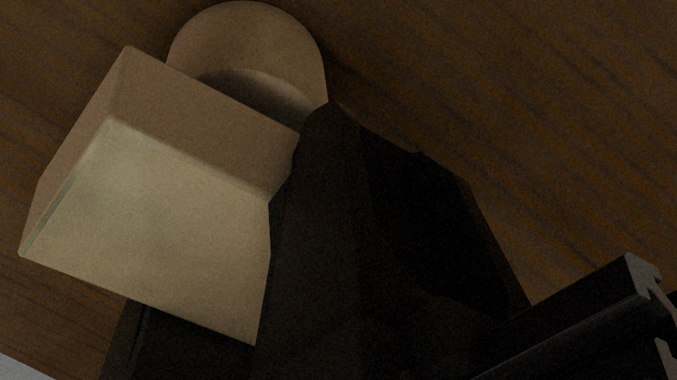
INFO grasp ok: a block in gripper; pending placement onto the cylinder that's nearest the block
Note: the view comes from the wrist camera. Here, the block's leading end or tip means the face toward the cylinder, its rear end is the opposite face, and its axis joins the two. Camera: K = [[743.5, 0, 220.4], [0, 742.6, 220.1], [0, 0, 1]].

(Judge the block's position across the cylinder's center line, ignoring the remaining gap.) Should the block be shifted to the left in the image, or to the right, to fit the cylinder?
It should be shifted to the left.
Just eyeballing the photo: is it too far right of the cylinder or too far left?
It's too far right.
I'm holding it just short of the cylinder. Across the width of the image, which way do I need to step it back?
To the left.
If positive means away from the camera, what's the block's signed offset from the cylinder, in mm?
+3.8 mm
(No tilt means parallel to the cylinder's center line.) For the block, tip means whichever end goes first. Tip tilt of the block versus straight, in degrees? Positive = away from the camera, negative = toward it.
-13°
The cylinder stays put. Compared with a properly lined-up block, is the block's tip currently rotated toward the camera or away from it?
The tip is rotated 13° toward the camera.
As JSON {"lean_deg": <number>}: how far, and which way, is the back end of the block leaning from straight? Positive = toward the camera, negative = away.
{"lean_deg": -13}
